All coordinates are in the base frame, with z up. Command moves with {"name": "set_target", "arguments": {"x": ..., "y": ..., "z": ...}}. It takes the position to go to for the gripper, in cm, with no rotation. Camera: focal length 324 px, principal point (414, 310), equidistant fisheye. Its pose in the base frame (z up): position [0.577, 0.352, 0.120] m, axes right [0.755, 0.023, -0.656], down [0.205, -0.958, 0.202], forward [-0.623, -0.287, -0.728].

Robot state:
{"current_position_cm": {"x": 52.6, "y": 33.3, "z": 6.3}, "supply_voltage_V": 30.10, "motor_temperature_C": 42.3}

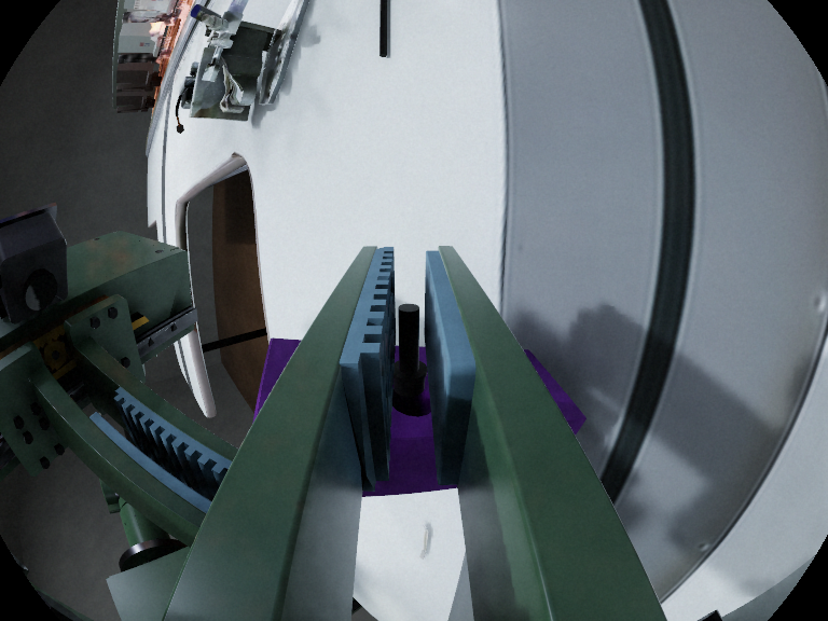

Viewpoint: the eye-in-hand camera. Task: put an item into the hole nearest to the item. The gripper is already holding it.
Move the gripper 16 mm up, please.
{"name": "set_target", "arguments": {"x": 52.6, "y": 33.3, "z": 7.9}}
